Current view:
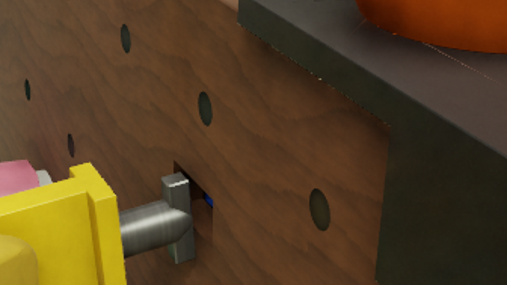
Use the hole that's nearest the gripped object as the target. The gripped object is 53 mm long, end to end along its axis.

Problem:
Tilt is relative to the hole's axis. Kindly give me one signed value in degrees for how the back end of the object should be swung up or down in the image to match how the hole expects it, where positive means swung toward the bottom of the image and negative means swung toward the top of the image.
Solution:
-5°
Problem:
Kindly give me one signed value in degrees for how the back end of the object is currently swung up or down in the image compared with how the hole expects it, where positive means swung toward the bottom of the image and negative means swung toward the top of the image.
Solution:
+5°
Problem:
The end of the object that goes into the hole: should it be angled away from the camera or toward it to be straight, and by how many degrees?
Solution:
Away from the camera, 3°
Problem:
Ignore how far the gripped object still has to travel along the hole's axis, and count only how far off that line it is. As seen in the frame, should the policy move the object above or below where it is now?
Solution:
Above
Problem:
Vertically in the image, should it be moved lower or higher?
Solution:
Higher
